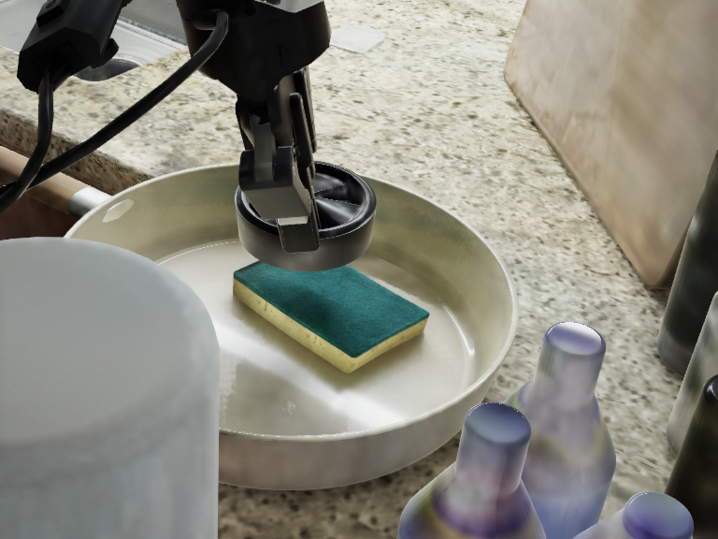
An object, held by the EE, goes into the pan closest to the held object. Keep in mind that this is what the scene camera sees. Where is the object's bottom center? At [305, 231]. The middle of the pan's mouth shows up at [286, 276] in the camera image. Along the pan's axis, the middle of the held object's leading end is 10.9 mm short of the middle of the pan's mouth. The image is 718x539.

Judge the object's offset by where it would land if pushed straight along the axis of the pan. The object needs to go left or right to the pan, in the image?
Left

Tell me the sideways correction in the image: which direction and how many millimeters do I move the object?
Left, 9.4 mm

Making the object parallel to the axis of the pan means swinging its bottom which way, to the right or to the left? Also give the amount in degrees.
Left, 2°

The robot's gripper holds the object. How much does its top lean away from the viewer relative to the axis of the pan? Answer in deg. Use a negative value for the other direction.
-1

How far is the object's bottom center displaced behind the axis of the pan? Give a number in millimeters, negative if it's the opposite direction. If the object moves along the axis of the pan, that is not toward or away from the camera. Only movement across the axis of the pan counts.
+35.2

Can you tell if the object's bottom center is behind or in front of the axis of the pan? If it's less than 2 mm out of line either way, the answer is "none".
Behind
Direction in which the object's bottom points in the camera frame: [-0.06, 0.81, 0.59]
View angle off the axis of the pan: 55°
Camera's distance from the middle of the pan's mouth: 66.0 cm
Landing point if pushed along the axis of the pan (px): [303, 245]
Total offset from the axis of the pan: 36.5 mm
